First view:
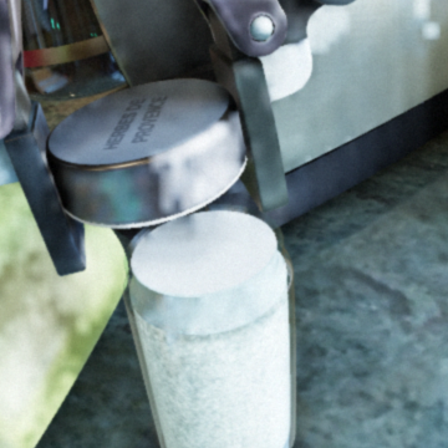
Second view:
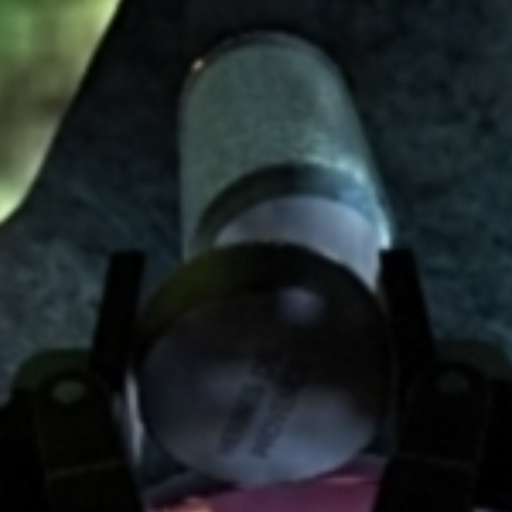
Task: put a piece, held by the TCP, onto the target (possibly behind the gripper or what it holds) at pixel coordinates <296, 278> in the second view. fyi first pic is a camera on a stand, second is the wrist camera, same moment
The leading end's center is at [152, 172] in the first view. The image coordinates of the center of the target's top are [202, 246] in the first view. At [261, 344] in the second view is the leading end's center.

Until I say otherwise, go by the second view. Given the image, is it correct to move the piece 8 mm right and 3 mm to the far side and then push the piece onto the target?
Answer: No. Tilt the piece's rear end 3 degrees right, pivoting on its leading end. Then make that move, and guide it straight on.
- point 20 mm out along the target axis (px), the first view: [191, 176]
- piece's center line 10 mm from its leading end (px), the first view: [142, 134]
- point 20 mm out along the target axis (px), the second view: [307, 341]
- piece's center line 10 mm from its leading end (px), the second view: [263, 380]
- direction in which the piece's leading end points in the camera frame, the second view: [-0.04, -0.55, 0.83]
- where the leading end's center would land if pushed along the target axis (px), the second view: [253, 273]
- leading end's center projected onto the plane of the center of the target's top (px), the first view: [168, 250]
